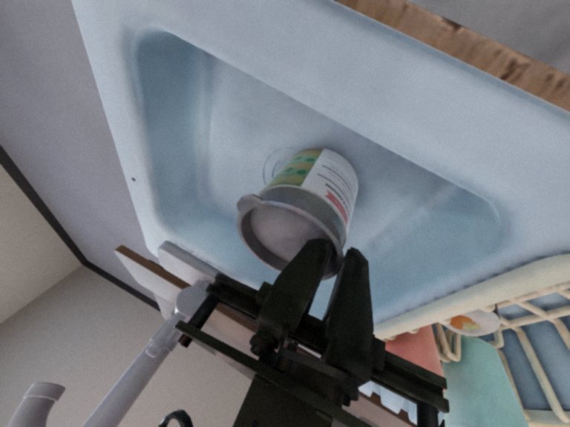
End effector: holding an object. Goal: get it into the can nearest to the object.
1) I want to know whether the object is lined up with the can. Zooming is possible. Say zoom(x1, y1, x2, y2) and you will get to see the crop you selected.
zoom(190, 120, 370, 300)
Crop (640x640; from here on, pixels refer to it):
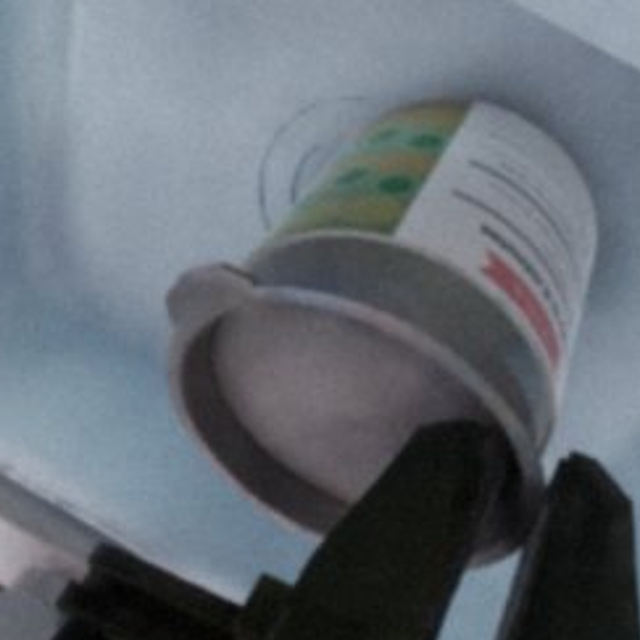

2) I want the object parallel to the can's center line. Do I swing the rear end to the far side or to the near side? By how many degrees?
Near side, 3.3°

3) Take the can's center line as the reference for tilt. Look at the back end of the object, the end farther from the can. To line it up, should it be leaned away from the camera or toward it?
Toward it

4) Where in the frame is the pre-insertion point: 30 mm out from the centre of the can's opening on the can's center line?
[305, 515]

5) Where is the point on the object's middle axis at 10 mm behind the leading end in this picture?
[341, 447]

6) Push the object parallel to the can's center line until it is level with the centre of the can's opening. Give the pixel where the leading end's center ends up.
[373, 387]

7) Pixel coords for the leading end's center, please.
[363, 405]

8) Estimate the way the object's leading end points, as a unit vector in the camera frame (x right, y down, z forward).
[0.39, -0.63, 0.67]

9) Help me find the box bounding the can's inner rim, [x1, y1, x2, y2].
[223, 235, 544, 501]

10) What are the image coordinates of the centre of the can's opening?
[373, 384]

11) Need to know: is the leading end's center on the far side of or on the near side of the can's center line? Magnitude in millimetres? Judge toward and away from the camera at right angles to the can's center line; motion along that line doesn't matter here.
Far side, 0.8 mm

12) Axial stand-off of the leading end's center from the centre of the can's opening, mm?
4.8 mm
